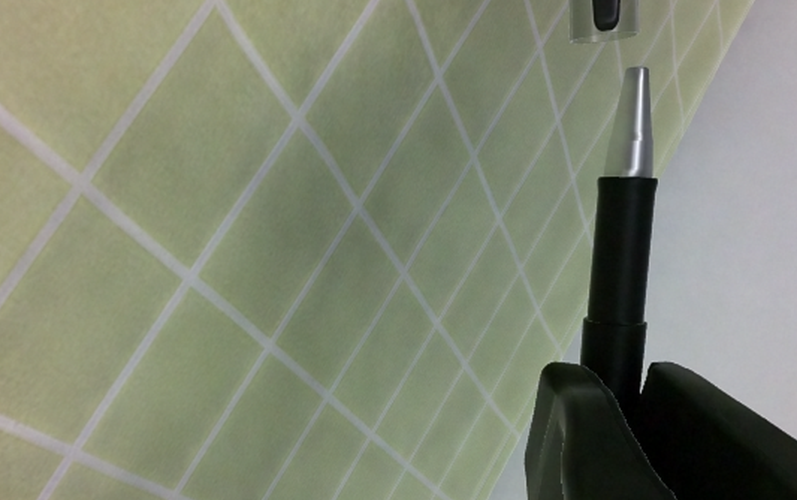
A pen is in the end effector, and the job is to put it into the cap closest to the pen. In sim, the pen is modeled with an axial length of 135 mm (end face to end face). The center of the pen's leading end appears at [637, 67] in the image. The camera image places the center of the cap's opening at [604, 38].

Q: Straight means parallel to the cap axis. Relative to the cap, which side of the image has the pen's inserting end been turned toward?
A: Right
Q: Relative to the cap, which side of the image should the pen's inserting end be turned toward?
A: Left
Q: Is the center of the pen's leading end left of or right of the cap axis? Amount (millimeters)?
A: 4 mm right
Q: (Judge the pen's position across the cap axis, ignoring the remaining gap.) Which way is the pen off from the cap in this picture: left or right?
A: right
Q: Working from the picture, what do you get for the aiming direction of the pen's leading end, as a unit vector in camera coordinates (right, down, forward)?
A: [0.02, -0.98, -0.20]
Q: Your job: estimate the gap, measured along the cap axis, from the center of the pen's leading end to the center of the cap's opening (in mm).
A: 5
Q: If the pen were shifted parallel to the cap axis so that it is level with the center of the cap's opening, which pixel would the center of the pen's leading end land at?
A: [637, 34]
